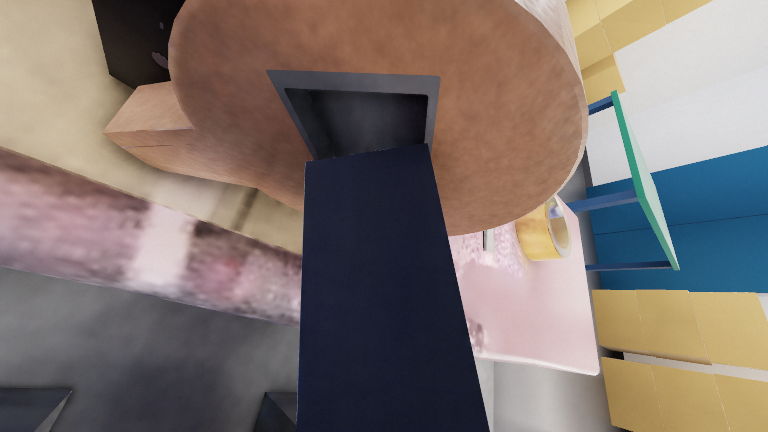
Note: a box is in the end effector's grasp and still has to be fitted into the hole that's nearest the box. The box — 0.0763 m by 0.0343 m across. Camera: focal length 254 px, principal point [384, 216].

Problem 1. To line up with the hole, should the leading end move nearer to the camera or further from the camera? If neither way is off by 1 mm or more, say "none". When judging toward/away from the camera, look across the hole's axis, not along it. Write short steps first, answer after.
Leading end at [382, 209], hole at [372, 177]
Gap along the axis ≈ 9.3 mm
Pushed straight in, it lands at [385, 190]
Its miss has a component of 9.5 px further from the camera
Scale that way ≈ 1.23 px/mm
Offset = 9.5 / 1.23 = 7.7 mm
=> Nearer
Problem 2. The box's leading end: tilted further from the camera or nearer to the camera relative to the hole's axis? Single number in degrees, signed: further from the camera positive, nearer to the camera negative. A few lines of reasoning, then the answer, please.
If it were straight, the box would be seen about 66° from end-on
It's seen about 64° from end-on
Its rear end leans 66 - 64 = 2° nearer to the camera, so its leading end points further from the camera
=> 2
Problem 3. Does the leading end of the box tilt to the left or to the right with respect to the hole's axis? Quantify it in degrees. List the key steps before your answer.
Leading end at [382, 209]
50 mm back along its center line: [396, 346]
If it were straight, that would be at [356, 344]
The difference has a component of 39.5 px to the right
At about 3.01 px/mm, that's 39.5 / 3.01 = 13.1 mm
Its rear end leans asin(13.1 / 50) = 15° that way, so its leading end points to the left
=> Left, 15°
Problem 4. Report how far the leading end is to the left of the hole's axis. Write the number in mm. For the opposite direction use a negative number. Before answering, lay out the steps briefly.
Leading end at [382, 209], hole at [372, 177]
Gap along the axis ≈ 9.3 mm
Pushed straight in, it lands at [385, 190]
Its miss has a component of 15.4 px to the right
Scale that way ≈ 2.44 px/mm
Offset = 15.4 / 2.44 = 6.3 mm
=> -6.3
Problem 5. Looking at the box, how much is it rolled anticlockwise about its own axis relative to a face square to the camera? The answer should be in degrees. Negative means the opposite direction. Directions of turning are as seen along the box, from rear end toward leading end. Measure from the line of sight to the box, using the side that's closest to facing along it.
4
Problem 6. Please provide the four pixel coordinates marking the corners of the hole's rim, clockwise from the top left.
[282, 87], [428, 94], [417, 223], [348, 214]
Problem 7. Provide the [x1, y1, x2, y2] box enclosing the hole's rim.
[282, 87, 428, 223]
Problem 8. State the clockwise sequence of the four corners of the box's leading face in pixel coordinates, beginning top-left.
[304, 160], [428, 141], [421, 235], [359, 243]
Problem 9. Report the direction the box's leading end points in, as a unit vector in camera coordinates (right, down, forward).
[-0.10, -0.91, 0.41]
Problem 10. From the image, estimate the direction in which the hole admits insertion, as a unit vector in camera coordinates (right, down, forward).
[0.17, -0.90, 0.39]
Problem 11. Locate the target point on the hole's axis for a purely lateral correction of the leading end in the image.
[368, 198]
